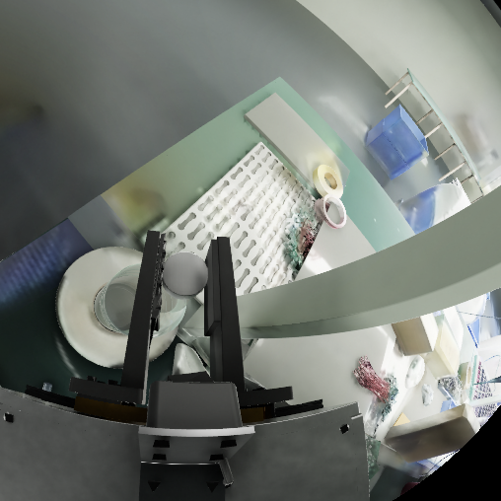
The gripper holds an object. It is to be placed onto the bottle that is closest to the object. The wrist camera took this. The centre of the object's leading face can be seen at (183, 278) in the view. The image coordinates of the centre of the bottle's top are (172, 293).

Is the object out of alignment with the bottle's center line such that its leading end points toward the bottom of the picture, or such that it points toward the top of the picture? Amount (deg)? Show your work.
Leading end at (183, 278)
10 mm back along its center line: (184, 274)
If it were straight, that would be at (189, 276)
The difference has a component of 2.8 px toward the top of the picture
At about 1.83 px/mm, that's 2.8 / 1.83 = 1.5 mm
Its back end leans asin(1.5 / 10) = 9° that way, so its leading end points toward the bottom of the picture
Final answer: 9° down
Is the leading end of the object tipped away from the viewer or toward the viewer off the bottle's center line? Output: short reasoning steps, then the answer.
Leading end at (183, 278)
10 mm back along its center line: (184, 274)
If it were straight, that would be at (189, 276)
The difference has a component of 4.0 px toward the viewer
At about 1.7 px/mm, that's 4.0 / 1.7 = 2.4 mm
Its back end leans asin(2.4 / 10) = 14° that way, so its leading end points away from the viewer
Final answer: Away
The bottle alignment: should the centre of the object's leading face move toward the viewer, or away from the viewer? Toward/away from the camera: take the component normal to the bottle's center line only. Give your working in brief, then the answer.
Leading end at (183, 278), bottle at (172, 293)
Gap along the axis ≈ 7.2 mm
Pushed straight on, it lands at (178, 280)
Its miss has a component of 10.7 px away from the viewer
Scale that way ≈ 1.59 px/mm
Offset = 10.7 / 1.59 = 6.7 mm
Final answer: Toward
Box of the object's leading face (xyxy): [161, 258, 204, 299]
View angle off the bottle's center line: 20°
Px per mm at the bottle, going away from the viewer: 1.6
